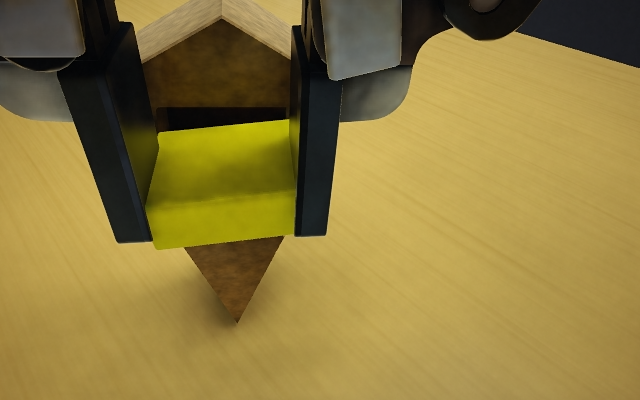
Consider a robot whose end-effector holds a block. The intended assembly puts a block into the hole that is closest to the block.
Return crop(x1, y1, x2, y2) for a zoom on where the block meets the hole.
crop(110, 70, 350, 310)
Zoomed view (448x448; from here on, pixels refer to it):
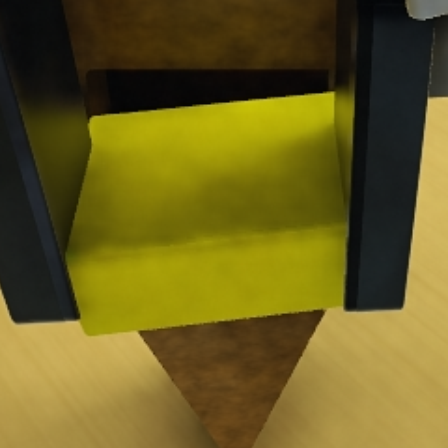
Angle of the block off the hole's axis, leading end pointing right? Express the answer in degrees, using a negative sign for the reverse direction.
+2
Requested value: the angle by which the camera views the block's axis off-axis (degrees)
34 deg
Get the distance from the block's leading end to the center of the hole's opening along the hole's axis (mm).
5 mm
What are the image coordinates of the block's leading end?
(224, 141)
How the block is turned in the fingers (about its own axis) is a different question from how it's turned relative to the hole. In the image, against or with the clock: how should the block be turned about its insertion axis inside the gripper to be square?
with the clock
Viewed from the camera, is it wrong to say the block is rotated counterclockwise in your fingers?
No
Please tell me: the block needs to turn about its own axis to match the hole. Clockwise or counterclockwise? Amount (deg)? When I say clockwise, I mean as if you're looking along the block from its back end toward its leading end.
Clockwise, 7 deg
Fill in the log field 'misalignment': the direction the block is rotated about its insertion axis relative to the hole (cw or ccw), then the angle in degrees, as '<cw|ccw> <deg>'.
ccw 7
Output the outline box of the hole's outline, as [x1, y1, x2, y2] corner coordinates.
[84, 69, 343, 162]
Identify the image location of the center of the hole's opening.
(219, 116)
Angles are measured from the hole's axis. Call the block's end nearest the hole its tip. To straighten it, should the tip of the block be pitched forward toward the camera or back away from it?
The tip should be pitched back away from the camera.
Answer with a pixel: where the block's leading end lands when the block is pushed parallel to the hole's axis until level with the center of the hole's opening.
(224, 122)
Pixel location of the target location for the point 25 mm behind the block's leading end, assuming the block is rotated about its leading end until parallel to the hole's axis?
(226, 257)
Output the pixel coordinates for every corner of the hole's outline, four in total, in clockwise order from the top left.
(84, 69), (343, 69), (338, 157), (98, 162)
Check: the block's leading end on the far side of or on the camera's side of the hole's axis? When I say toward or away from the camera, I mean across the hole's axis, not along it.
Far side
